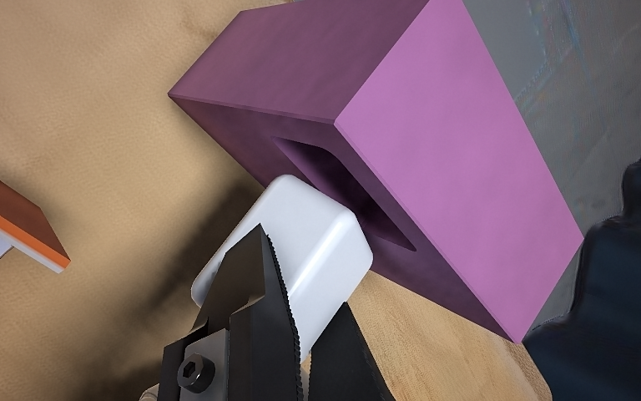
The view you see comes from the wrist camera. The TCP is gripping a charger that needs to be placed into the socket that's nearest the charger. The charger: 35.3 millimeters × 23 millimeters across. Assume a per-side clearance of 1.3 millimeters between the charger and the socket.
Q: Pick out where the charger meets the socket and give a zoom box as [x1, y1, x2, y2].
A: [200, 60, 470, 330]
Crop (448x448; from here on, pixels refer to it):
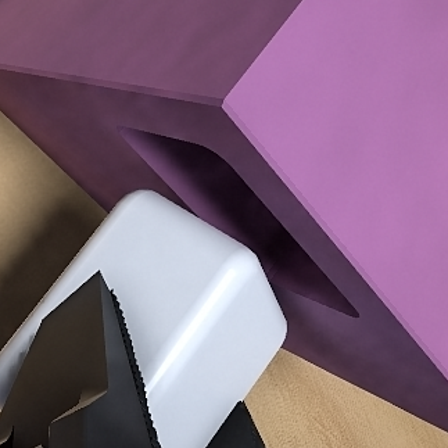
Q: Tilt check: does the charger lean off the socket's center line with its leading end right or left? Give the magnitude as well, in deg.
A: 0 degrees
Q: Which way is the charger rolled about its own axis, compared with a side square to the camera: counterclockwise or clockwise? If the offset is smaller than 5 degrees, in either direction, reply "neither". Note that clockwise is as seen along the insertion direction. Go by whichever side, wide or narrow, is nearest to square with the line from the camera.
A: counterclockwise
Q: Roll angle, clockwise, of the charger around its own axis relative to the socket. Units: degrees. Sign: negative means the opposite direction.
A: 29
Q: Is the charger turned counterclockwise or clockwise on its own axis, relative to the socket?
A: clockwise
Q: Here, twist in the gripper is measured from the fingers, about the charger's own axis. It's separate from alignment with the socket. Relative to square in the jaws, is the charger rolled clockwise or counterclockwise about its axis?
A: clockwise
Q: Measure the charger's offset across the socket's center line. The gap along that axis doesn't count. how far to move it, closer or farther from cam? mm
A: closer, 14.3 mm
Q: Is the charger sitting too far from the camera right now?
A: Yes
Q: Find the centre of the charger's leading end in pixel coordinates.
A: (223, 254)
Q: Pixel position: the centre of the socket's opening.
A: (238, 223)
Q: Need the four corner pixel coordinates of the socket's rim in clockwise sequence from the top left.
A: (108, 122), (215, 148), (368, 323), (255, 276)
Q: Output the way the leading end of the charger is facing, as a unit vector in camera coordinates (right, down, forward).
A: [0.59, -0.78, 0.21]
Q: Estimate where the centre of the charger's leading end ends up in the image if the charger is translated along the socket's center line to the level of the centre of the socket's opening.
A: (230, 245)
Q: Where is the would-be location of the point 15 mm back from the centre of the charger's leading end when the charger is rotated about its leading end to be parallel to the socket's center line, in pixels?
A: (165, 332)
